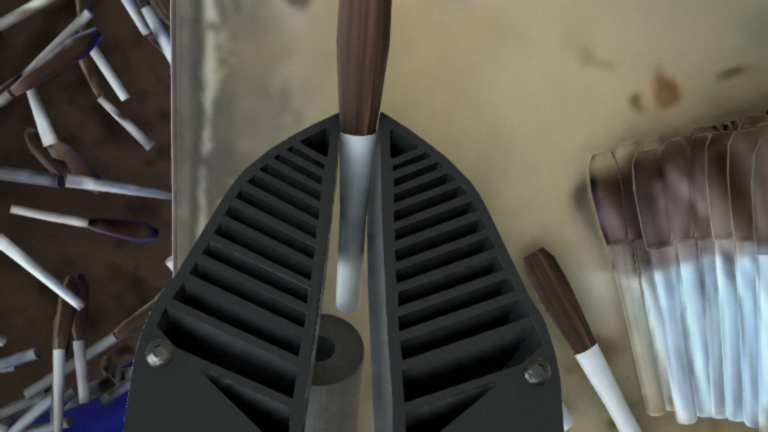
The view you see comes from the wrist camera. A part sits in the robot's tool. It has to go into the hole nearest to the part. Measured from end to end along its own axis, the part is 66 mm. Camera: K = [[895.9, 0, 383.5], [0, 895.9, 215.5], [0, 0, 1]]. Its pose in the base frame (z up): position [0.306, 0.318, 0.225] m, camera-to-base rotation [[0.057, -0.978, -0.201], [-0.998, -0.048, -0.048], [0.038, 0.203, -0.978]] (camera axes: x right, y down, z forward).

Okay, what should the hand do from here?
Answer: Tilt the part's tail end 3° nearer to the camera, pivoting on its leading end. Shift the part 5 mm to the left and 8 mm nearer to the camera. Then slide it straight in.

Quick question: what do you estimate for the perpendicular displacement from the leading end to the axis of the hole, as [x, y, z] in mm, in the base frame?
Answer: [-4.6, 4.9, 7.1]

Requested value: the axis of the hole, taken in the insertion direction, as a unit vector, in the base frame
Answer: [-0.84, 0.00, -0.55]

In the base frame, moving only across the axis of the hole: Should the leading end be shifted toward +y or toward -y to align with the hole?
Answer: +y
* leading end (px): (347, 304)
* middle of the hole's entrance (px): (319, 348)
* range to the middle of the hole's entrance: 16.5 cm
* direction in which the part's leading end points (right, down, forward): [-0.06, 0.75, 0.66]
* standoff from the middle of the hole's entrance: 3 mm
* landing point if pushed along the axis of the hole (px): (347, 313)
